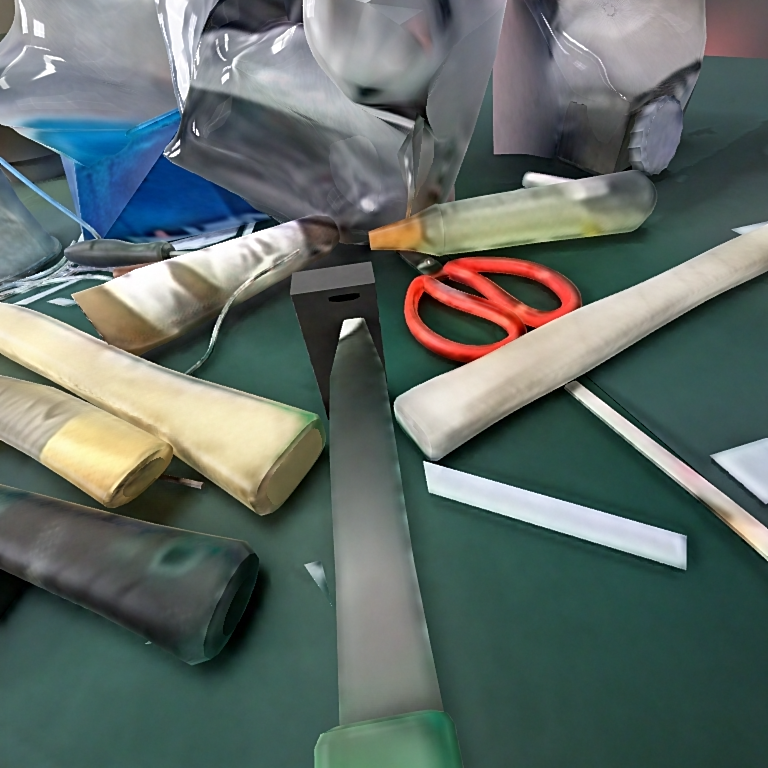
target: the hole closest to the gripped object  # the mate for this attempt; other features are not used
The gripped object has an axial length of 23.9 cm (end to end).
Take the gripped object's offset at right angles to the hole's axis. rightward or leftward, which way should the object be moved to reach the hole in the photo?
leftward

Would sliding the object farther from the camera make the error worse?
Yes
